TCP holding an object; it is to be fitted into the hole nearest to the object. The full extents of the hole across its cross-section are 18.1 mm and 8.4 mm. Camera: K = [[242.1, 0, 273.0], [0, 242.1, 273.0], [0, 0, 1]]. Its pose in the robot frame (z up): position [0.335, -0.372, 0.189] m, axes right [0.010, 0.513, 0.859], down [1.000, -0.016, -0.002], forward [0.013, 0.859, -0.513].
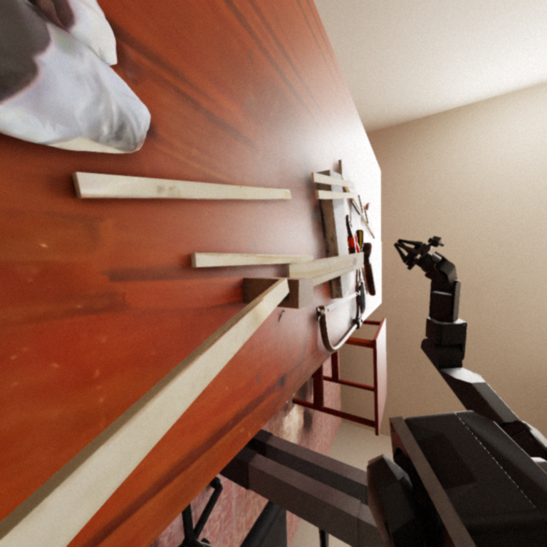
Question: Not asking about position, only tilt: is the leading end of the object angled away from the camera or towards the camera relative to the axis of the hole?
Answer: Away
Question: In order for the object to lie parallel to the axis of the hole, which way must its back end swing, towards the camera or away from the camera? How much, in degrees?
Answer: Away, 6°
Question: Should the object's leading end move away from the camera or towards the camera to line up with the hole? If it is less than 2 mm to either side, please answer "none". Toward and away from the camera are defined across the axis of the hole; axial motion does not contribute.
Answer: Away
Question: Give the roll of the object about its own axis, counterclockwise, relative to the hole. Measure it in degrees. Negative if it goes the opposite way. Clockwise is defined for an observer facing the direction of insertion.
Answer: 4
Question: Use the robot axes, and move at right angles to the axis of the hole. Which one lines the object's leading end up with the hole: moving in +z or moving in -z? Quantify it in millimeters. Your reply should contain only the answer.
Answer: -z, 7.8 mm
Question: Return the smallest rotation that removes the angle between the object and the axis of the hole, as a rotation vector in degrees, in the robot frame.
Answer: [8, 0, -15]
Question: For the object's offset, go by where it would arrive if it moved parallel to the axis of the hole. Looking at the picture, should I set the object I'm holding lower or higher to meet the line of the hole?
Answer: lower
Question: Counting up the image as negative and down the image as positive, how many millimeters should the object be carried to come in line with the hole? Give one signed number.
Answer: +8.5 mm
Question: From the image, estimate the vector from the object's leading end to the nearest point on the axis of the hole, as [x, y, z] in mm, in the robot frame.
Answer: [9.9, 0.0, -7.8]
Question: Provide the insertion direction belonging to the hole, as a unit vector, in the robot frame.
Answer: [0.00, 1.00, 0.00]
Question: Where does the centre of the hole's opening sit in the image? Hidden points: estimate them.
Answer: [285, 292]
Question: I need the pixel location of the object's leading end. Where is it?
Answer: [285, 284]
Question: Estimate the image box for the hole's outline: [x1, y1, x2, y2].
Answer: [282, 284, 289, 301]
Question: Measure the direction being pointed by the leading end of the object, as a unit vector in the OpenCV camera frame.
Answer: [0.37, -0.28, 0.89]
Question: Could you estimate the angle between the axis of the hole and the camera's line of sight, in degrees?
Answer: 28°
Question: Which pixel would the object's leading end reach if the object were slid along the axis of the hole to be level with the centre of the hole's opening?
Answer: [291, 284]
